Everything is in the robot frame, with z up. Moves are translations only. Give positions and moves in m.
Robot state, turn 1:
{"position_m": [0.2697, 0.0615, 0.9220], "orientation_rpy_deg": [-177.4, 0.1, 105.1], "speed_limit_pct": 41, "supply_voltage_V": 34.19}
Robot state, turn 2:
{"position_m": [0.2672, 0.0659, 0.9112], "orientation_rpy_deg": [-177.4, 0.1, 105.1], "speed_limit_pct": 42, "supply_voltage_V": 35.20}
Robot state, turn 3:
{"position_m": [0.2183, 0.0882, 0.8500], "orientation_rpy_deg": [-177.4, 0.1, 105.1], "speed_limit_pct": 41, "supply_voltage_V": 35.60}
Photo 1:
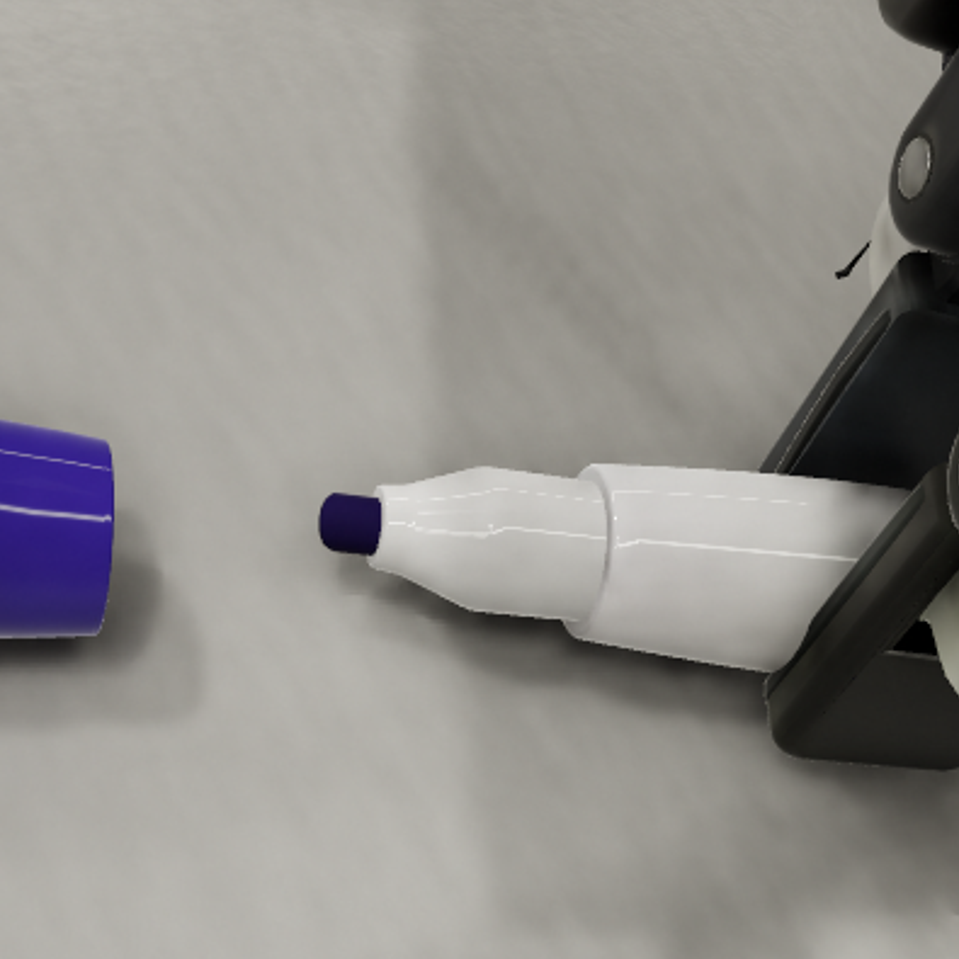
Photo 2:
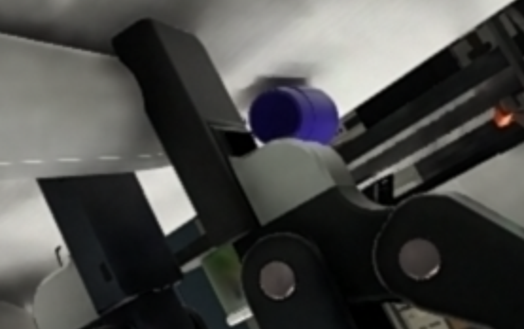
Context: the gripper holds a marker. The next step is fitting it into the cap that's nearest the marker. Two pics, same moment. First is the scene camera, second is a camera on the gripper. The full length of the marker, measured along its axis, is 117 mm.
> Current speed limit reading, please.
41%
